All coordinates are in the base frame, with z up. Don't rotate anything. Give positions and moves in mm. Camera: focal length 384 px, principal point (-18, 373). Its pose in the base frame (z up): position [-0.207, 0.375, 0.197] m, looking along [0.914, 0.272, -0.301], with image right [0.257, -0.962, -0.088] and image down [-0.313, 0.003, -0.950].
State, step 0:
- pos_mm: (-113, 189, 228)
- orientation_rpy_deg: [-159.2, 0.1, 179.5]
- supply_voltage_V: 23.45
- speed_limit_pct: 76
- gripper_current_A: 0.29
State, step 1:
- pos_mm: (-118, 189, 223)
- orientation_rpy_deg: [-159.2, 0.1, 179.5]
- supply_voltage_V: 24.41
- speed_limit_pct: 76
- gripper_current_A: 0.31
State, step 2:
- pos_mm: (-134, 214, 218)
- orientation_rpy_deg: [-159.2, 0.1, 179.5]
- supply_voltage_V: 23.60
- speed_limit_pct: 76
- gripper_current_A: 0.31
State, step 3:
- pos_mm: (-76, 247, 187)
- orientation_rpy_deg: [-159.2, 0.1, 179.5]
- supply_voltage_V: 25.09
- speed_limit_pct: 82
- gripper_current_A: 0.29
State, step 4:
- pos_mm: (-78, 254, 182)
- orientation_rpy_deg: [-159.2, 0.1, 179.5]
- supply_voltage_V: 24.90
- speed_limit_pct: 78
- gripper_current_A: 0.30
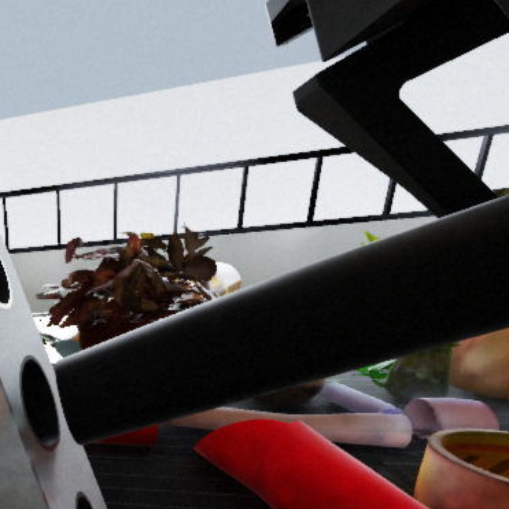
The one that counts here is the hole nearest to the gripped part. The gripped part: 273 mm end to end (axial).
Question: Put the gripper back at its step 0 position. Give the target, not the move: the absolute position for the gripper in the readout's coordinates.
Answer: (-113, 189, 228)
